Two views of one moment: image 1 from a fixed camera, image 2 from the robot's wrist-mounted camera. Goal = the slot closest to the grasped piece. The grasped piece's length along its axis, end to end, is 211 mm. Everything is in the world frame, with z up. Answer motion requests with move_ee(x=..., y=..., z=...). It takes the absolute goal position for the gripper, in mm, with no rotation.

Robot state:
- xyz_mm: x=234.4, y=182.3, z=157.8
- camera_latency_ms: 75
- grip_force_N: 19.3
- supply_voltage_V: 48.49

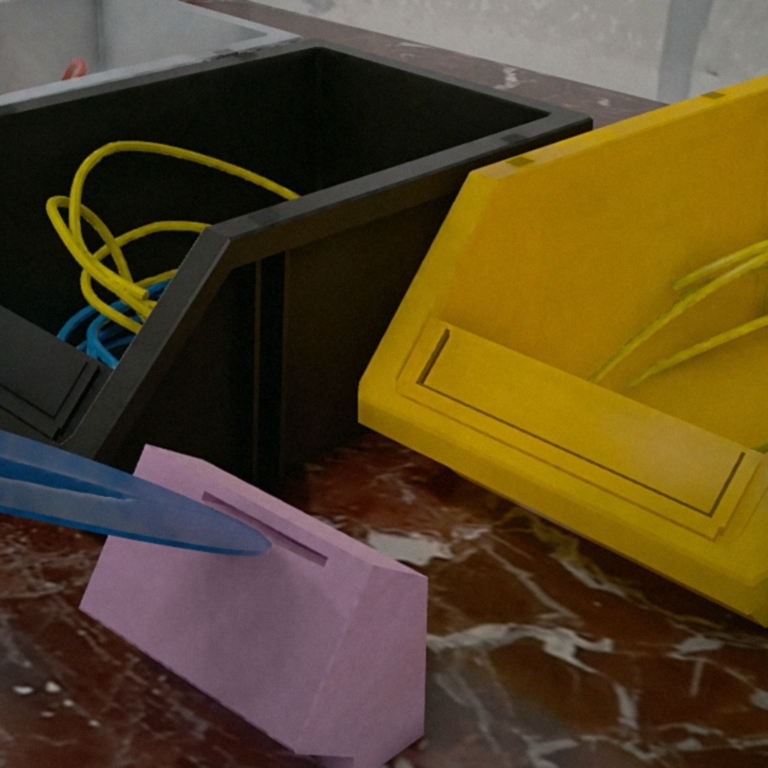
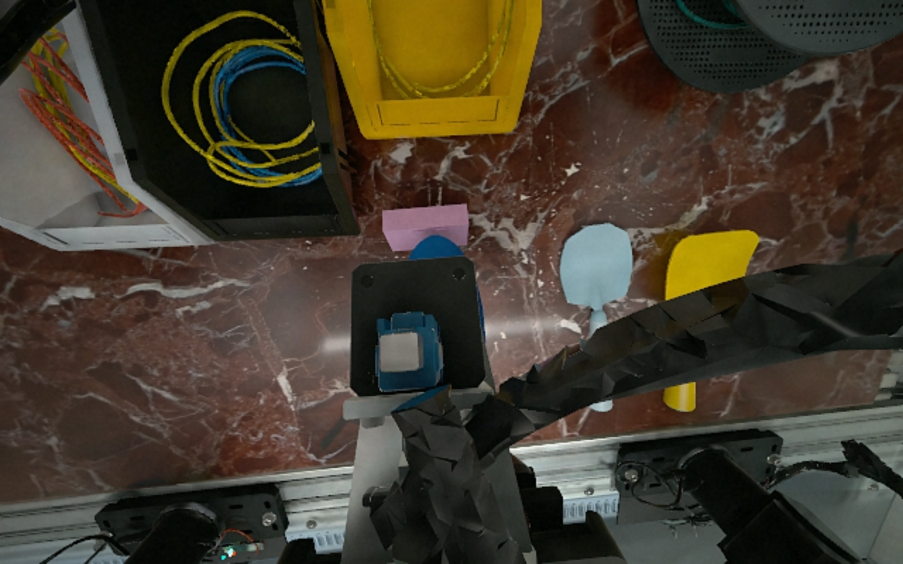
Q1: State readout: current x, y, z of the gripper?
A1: x=234.4, y=182.3, z=157.8
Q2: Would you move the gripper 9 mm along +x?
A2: move_ee(x=243.4, y=182.3, z=157.8)
